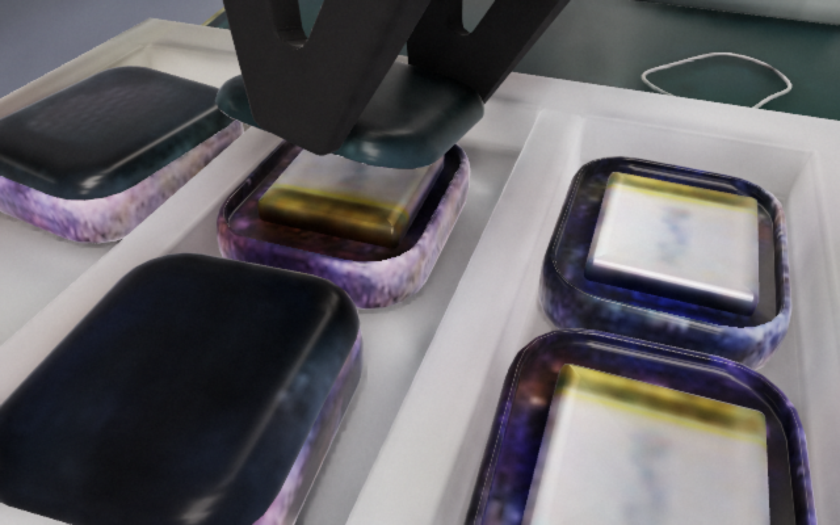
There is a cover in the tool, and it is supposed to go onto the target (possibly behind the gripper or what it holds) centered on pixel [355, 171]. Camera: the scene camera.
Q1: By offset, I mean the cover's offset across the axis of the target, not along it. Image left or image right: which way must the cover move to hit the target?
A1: Image left
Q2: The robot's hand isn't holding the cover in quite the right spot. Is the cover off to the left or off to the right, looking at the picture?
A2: It's off to the right.
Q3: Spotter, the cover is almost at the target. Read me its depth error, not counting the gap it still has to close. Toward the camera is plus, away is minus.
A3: -1.5 mm
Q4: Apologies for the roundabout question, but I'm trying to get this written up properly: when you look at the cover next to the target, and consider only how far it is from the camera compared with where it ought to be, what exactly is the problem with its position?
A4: It's too far from the camera
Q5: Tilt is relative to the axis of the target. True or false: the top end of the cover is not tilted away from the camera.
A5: False
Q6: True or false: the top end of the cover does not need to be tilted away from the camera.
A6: True
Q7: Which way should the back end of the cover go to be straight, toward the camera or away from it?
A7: Toward the camera, by 7°.
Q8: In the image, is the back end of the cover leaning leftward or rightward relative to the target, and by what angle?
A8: Rightward, 11°
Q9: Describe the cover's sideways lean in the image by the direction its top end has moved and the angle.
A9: Right, 11°
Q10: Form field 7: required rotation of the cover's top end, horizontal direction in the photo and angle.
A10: Left, 11°
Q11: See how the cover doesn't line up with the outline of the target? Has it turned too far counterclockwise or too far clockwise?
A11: clockwise
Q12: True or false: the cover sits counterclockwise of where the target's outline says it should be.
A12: False.
